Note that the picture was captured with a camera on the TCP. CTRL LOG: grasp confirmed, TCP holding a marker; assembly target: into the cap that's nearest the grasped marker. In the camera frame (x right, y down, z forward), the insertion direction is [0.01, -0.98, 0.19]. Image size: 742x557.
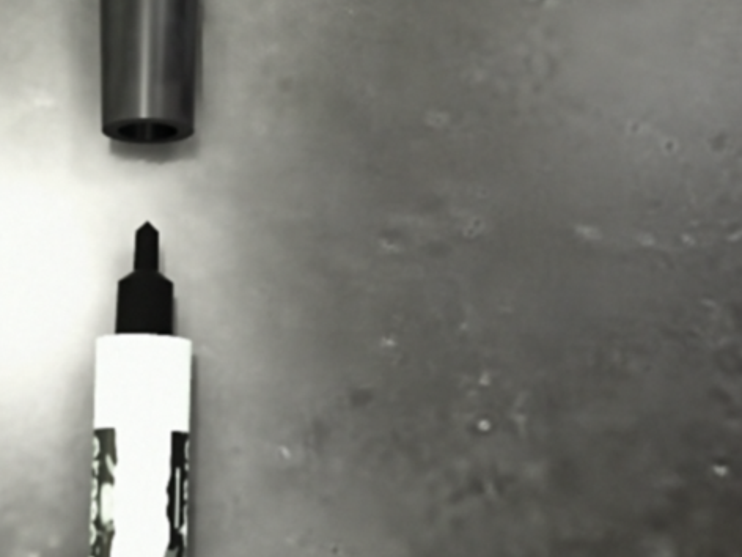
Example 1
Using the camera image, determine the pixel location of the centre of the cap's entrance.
[147, 131]
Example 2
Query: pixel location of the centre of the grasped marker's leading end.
[147, 220]
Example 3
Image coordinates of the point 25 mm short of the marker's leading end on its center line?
[143, 365]
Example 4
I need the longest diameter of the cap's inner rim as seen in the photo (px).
60
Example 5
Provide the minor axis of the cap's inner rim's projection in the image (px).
17
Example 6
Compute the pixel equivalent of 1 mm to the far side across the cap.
1.6
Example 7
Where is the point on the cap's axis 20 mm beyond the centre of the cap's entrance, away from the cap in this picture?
[146, 244]
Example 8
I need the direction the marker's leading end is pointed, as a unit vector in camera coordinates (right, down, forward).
[0.03, -0.97, 0.24]
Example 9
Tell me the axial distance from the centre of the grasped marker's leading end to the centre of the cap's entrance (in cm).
1.55
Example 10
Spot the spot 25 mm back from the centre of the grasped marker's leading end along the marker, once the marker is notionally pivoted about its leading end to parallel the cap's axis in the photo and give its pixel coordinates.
[146, 365]
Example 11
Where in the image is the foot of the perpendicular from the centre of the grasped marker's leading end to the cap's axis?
[147, 218]
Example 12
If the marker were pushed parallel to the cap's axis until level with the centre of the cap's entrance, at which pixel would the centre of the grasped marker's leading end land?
[148, 133]
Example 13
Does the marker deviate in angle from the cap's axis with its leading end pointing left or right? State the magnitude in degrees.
1° right
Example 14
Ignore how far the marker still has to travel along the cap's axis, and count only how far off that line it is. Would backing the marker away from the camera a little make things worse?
Yes
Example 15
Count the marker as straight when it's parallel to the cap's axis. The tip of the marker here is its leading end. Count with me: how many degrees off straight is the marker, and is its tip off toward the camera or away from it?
3 degrees, away from the camera.
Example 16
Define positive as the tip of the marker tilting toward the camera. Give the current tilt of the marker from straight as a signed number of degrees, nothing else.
-3
